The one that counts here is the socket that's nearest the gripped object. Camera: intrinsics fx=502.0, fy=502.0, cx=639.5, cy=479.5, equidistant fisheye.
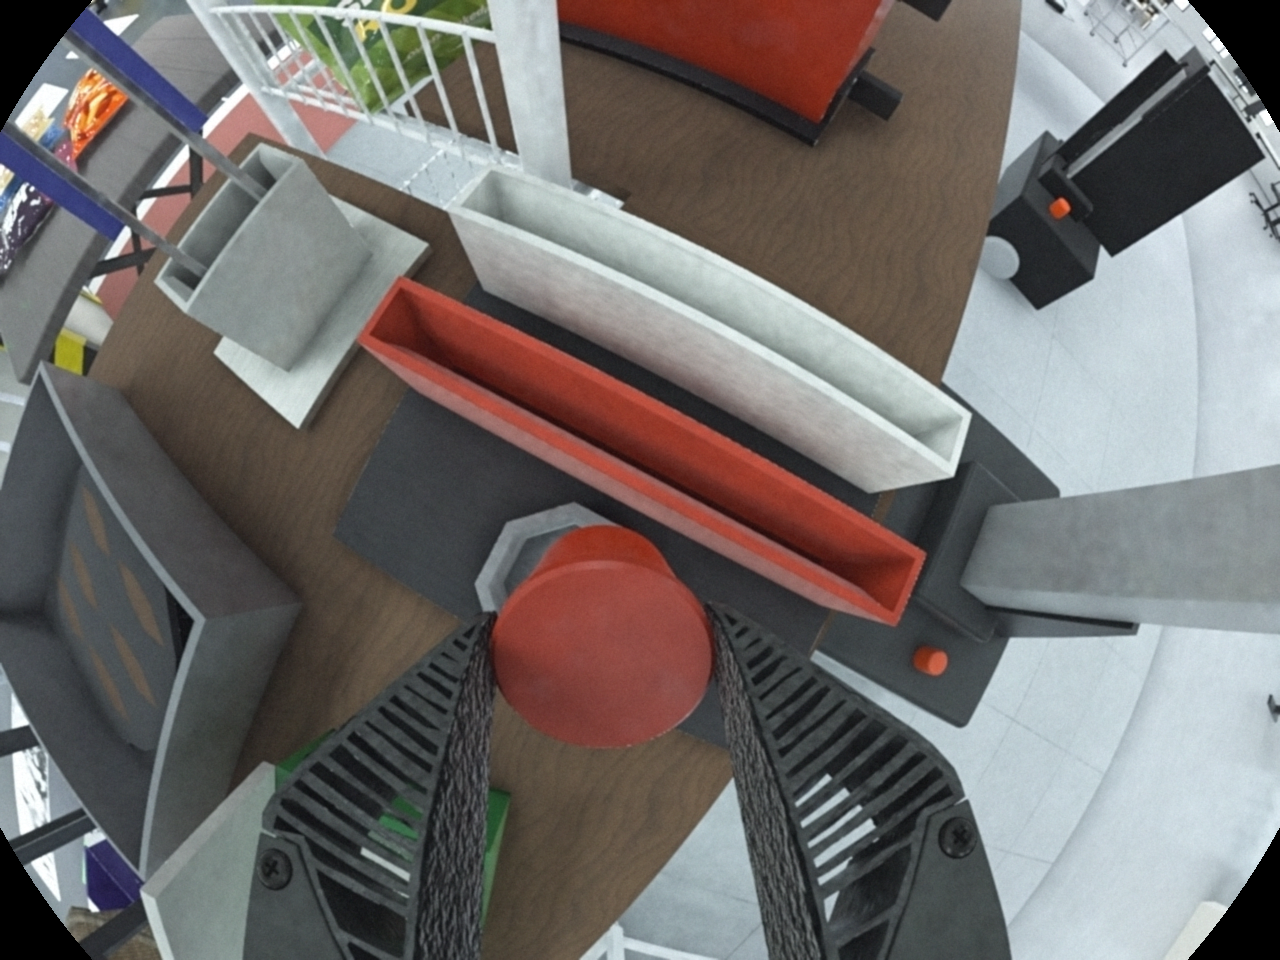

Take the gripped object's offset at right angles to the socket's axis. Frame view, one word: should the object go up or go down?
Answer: down
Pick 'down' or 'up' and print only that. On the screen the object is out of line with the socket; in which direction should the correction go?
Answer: down
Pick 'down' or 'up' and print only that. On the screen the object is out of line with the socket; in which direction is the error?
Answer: up
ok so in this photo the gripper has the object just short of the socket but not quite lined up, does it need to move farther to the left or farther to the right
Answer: farther to the left
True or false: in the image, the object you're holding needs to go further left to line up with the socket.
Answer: True
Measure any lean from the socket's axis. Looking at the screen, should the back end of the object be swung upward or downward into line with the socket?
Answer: upward
